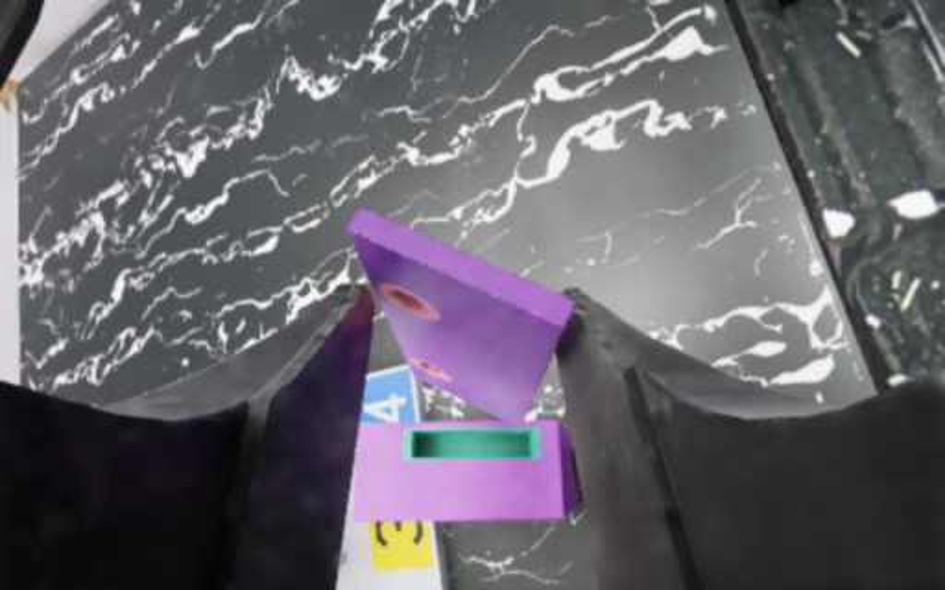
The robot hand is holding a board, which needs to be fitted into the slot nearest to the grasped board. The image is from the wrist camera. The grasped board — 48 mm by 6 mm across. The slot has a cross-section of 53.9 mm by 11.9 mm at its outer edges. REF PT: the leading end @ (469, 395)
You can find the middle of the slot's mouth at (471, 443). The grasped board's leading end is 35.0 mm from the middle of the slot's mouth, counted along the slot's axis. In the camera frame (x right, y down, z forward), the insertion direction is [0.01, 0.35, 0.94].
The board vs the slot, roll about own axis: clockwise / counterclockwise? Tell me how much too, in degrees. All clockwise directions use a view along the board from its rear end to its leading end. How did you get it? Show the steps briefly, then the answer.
Across its leading end, its midline runs from (416, 369) to (523, 421)
Matched to the slot, that would run from (409, 395) to (529, 394)
So it's rolled about 27° clockwise
Answer: Clockwise, 27°

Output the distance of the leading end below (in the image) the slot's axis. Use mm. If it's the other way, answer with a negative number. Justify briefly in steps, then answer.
Leading end at (469, 395), slot at (471, 443)
Gap along the axis ≈ 35.0 mm
Pushed straight in, it lands at (470, 410)
Its miss has a component of 33.6 px up in the image
Scale that way ≈ 2.24 px/mm
Offset = 33.6 / 2.24 = 15.0 mm
Answer: -15.0

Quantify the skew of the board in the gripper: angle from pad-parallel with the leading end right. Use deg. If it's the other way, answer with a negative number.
1

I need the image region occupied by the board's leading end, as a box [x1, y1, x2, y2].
[412, 363, 527, 428]

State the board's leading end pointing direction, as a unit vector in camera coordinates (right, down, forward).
[0.01, 0.36, 0.93]

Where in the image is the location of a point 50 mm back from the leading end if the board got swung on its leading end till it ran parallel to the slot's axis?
(467, 364)
